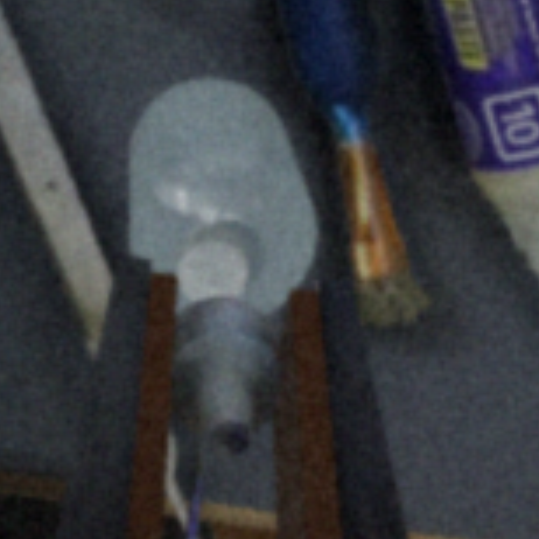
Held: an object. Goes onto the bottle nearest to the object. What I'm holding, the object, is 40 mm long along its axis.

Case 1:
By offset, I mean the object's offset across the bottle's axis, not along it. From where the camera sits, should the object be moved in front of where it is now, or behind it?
behind

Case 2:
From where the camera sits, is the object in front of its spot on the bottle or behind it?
in front
